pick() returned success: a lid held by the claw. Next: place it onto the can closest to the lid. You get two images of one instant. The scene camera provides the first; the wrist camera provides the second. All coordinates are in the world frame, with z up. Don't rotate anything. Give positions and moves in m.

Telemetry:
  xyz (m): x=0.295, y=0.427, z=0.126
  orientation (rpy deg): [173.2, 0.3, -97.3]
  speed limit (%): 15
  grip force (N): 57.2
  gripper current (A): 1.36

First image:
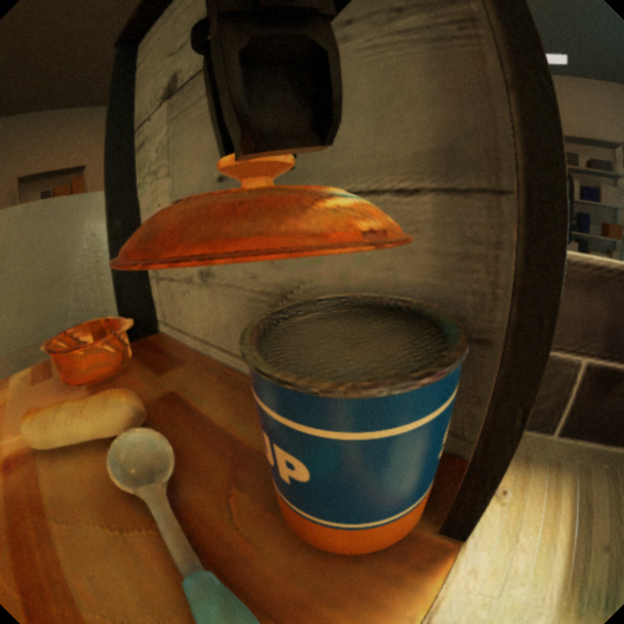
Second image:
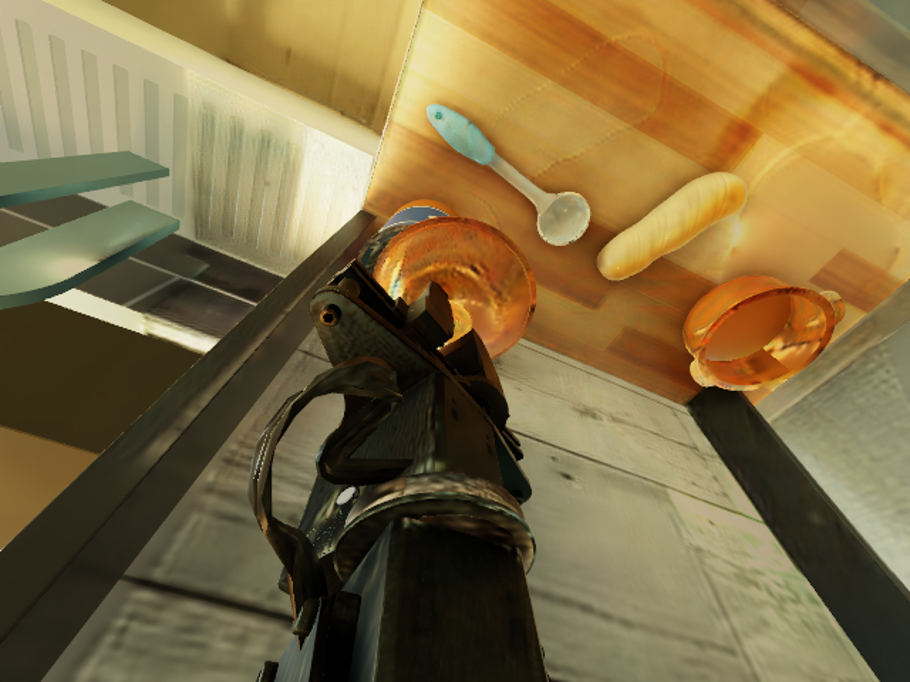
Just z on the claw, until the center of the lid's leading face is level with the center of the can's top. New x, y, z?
x=0.295, y=0.427, z=0.100
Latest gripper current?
1.36 A
